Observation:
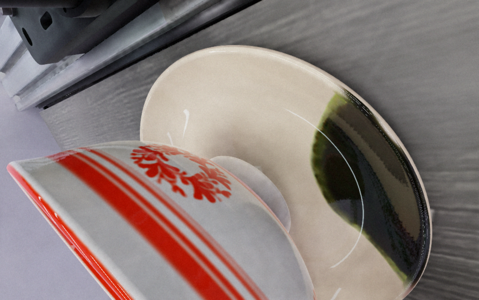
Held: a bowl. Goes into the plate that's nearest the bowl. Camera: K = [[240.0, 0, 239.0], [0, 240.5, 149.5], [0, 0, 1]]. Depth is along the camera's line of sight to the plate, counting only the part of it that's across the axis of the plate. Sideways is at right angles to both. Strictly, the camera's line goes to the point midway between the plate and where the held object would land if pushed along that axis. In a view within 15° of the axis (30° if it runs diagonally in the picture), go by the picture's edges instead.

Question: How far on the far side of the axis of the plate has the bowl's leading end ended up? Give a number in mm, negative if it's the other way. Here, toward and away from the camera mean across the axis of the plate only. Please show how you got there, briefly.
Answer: Leading end at (244, 198), plate at (242, 206)
Gap along the axis ≈ 4.3 mm
Pushed straight in, it lands at (249, 193)
Its miss has a component of 14.4 px closer to the camera
Scale that way ≈ 1.29 px/mm
Offset = 14.4 / 1.29 = 11.2 mm
Final answer: -11.2

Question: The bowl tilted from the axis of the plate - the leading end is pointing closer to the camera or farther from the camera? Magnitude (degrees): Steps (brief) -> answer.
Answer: If it were straight, the bowl would be seen about 50° from end-on
It's seen about 58° from end-on
Its back end leans 58 - 50 = 8° farther from the camera, so its leading end points closer to the camera
Final answer: 8° closer
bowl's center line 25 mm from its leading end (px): (209, 237)
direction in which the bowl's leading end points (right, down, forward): [0.58, -0.51, 0.64]
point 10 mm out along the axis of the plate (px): (231, 219)
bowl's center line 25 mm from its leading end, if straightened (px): (211, 235)
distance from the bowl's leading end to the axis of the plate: 11.3 mm
